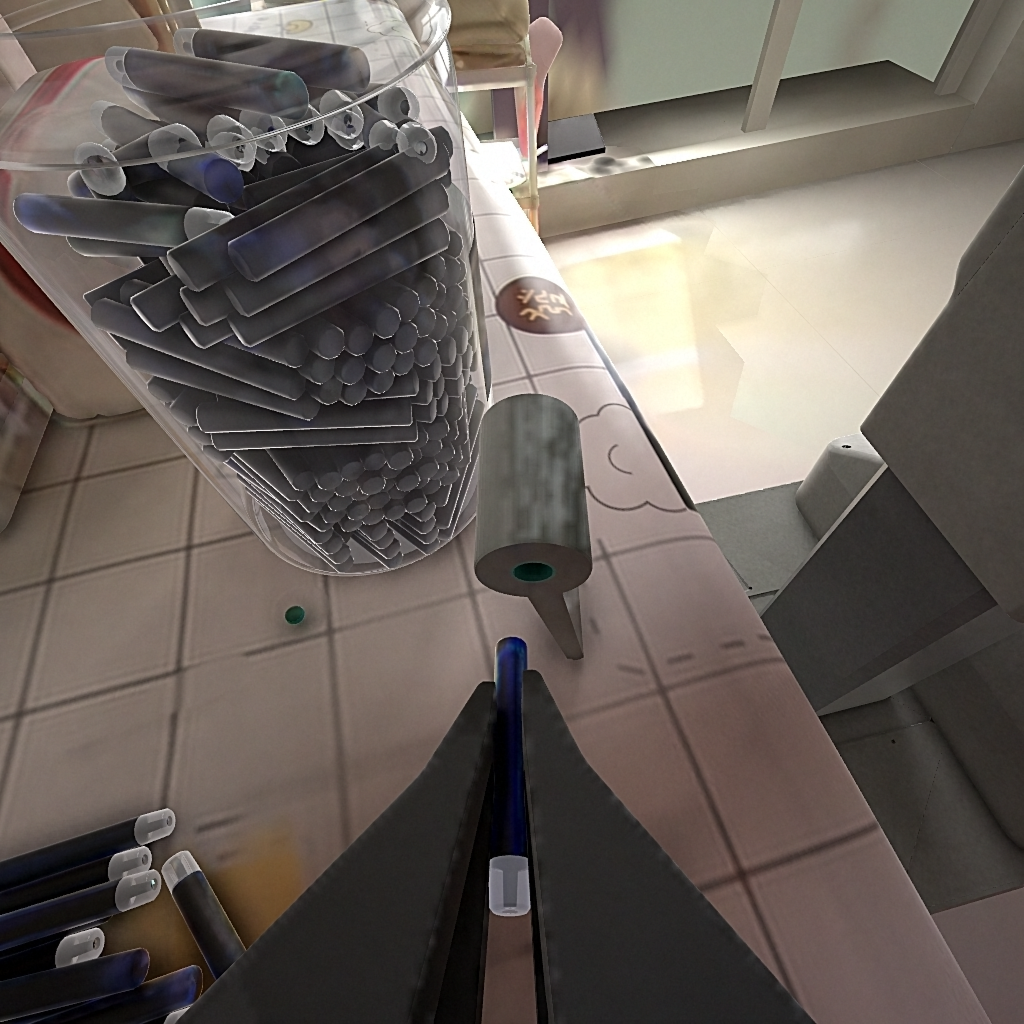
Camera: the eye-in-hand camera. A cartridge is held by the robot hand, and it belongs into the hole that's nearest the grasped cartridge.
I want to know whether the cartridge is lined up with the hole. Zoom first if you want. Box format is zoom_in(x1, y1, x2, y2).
zoom_in(420, 510, 680, 770)
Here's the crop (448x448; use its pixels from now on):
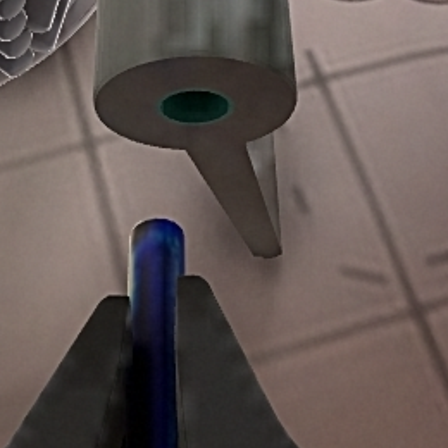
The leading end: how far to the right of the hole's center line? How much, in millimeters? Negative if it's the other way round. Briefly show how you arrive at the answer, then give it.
Leading end at (157, 231), hole at (194, 107)
Gap along the axis ≈ 11.7 mm
Pushed straight in, it lands at (157, 152)
Its miss has a component of 38.0 px left
Scale that way ≈ 7.35 px/mm
Offset = 38.0 / 7.35 = 5.2 mm
Final answer: -5.2
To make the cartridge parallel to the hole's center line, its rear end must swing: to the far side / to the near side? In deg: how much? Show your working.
If it were straight, the cartridge would be seen about 70° from end-on
It's seen about 56° from end-on
Its rear end leans 70 - 56 = 14° to the near side, so its leading end points to the far side
Final answer: 14 degrees to the far side
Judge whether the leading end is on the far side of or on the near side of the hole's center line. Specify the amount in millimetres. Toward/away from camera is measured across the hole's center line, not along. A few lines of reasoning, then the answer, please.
Leading end at (157, 231), hole at (194, 107)
Gap along the axis ≈ 11.7 mm
Pushed straight in, it lands at (157, 152)
Its miss has a component of 44.5 px to the far side
Scale that way ≈ 3.26 px/mm
Offset = 44.5 / 3.26 = 13.7 mm
Final answer: 13.7 mm to the far side
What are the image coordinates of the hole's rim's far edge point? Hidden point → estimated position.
(194, 123)
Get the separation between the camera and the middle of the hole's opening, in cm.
12.1 cm
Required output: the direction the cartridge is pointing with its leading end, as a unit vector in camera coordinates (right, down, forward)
[0.00, -0.66, 0.75]
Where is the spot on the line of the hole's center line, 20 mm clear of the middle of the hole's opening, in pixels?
(198, 258)
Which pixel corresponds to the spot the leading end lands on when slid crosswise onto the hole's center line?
(197, 192)
